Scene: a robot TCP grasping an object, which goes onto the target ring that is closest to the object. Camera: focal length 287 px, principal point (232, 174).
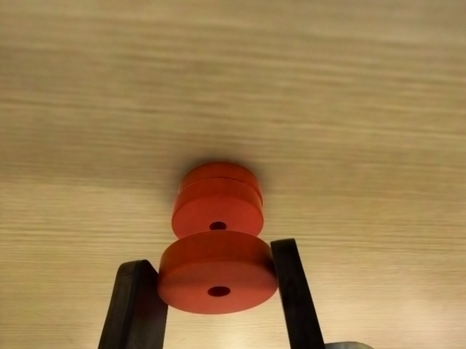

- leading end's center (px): (217, 261)
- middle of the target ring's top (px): (218, 227)
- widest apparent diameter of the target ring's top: 93 px
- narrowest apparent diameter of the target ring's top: 56 px
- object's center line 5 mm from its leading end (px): (218, 276)
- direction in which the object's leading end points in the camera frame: [-0.06, -0.69, 0.72]
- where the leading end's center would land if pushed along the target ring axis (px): (217, 212)

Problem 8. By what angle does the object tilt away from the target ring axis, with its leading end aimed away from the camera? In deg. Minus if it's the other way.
0

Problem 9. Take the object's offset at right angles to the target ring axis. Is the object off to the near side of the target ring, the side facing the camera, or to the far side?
near
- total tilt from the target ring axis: 1°
